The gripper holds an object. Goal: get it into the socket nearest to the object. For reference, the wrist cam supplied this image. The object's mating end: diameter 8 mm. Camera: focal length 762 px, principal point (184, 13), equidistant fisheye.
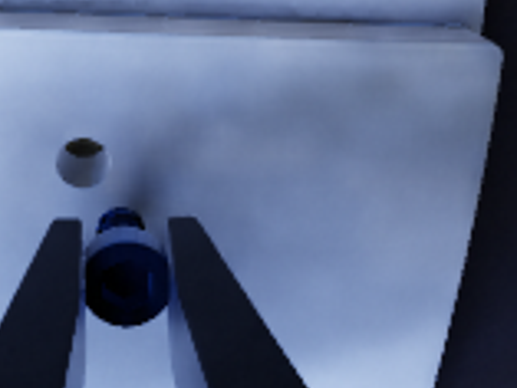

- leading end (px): (120, 228)
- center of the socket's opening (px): (83, 163)
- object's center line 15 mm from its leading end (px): (123, 255)
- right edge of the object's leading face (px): (144, 227)
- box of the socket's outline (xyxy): [56, 139, 110, 188]
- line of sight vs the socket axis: 22°
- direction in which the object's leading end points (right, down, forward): [-0.11, 0.01, 0.99]
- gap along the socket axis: 3.5 mm
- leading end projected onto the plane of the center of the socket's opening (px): (119, 219)
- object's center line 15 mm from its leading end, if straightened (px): (125, 273)
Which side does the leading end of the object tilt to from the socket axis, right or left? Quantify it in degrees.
0°
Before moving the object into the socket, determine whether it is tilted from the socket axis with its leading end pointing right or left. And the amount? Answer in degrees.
0°
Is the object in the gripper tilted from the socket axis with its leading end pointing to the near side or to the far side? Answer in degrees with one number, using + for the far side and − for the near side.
+12
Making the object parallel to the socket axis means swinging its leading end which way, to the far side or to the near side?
near side
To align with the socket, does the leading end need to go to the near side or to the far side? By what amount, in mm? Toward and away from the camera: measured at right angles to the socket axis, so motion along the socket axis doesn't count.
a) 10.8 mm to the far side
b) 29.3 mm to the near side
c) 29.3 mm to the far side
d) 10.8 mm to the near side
d
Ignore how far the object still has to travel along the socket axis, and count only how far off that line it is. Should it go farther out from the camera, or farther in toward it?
Farther in toward the camera, 10.8 mm.
